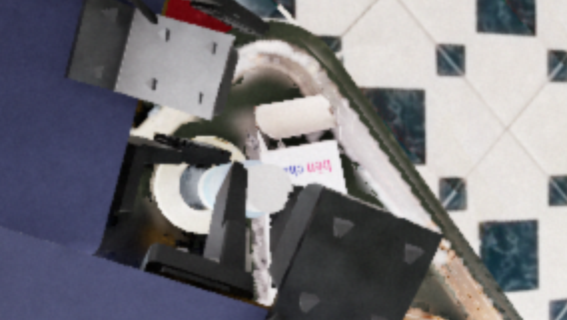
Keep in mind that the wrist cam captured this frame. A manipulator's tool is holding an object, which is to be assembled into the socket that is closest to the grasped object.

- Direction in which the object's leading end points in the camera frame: [-0.29, -0.01, 0.96]
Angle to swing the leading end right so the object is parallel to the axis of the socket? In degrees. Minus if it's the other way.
0
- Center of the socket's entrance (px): (205,184)
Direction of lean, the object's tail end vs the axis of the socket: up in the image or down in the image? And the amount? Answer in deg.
0 degrees
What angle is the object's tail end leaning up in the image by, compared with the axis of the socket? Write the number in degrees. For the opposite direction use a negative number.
0
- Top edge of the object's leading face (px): (219,166)
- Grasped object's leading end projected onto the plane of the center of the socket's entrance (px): (215,188)
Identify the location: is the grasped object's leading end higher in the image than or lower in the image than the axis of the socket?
Lower
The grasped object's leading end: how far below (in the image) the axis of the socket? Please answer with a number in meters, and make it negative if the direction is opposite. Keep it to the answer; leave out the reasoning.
0.0021
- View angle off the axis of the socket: 10 degrees
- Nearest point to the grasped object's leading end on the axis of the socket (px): (210,184)
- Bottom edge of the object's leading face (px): (219,211)
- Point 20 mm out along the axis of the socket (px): (213,184)
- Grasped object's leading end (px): (219,189)
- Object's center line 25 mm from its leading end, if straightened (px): (230,189)
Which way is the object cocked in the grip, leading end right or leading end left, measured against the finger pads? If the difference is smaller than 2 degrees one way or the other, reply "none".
none
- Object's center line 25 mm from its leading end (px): (230,188)
